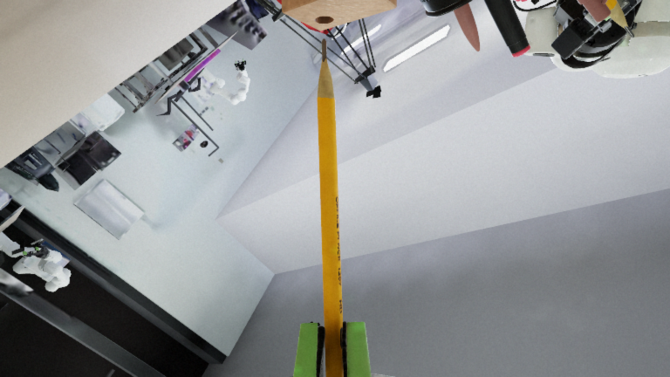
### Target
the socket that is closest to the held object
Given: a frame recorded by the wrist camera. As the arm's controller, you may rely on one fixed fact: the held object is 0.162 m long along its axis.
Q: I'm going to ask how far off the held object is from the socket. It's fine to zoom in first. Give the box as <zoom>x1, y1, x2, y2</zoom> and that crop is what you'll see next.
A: <zoom>260, 0, 380, 120</zoom>
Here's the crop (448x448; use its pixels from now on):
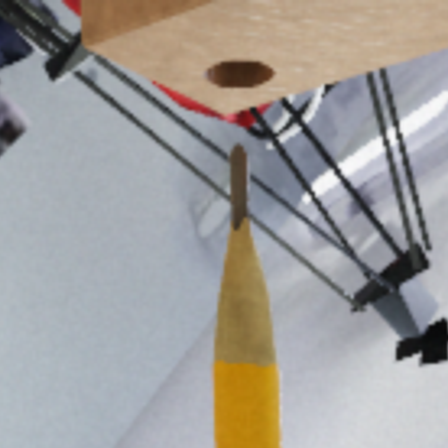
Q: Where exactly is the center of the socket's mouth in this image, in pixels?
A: (239, 74)
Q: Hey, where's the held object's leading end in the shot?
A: (238, 145)
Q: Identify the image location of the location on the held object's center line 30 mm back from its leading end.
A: (247, 405)
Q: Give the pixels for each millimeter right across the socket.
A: 8.8
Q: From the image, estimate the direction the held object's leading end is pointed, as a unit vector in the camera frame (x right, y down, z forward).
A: [-0.03, -1.00, 0.08]
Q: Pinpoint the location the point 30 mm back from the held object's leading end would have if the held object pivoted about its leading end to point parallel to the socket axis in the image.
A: (247, 412)
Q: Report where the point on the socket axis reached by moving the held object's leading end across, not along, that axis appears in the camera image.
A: (241, 150)
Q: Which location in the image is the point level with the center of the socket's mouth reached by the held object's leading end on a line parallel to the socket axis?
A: (235, 68)
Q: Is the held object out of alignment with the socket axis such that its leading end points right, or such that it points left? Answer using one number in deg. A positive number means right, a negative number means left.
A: 0
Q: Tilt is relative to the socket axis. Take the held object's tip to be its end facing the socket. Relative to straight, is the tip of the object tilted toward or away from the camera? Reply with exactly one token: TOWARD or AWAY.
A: AWAY
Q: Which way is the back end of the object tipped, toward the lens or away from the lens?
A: Toward the lens
